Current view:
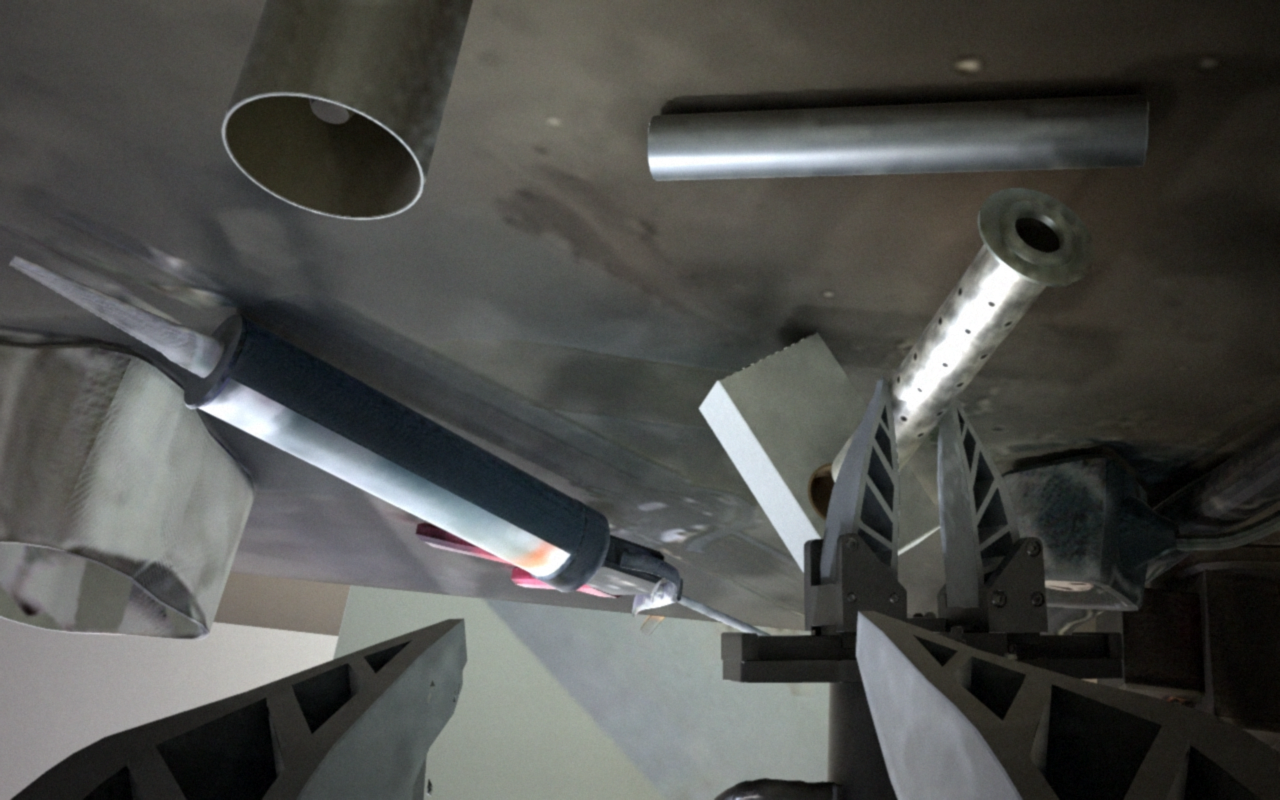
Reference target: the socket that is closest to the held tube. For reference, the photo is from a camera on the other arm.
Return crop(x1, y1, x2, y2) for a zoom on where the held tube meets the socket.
crop(780, 340, 1010, 570)
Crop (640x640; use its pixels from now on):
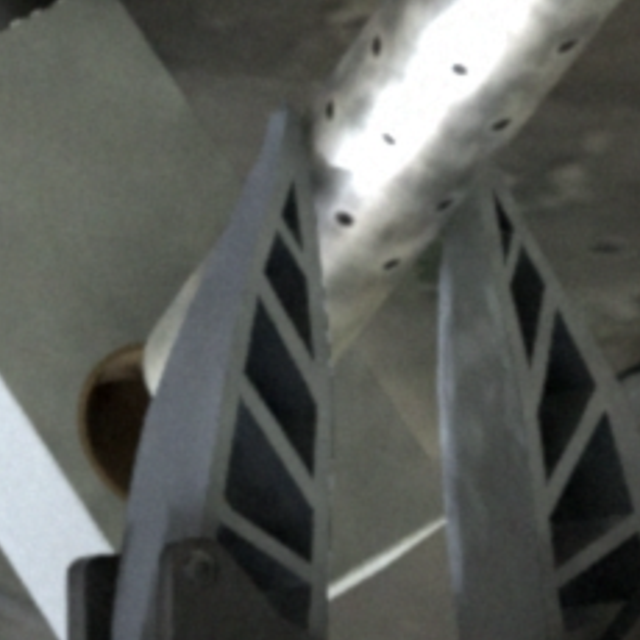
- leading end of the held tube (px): [219, 377]
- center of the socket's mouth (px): [165, 429]
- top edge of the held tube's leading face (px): [209, 308]
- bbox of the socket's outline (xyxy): [84, 349, 246, 510]
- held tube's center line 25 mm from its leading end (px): [284, 289]
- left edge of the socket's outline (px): [84, 422]
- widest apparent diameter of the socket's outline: 174 px
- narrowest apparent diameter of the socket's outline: 148 px
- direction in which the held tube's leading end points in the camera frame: [-0.22, 0.53, 0.82]
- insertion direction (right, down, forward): [-0.23, 0.41, 0.89]
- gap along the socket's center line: 21 mm
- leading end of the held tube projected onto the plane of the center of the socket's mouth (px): [165, 427]
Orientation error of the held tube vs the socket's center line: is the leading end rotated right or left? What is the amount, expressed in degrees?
0°
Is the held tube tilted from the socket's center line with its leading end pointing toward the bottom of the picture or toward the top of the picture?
down
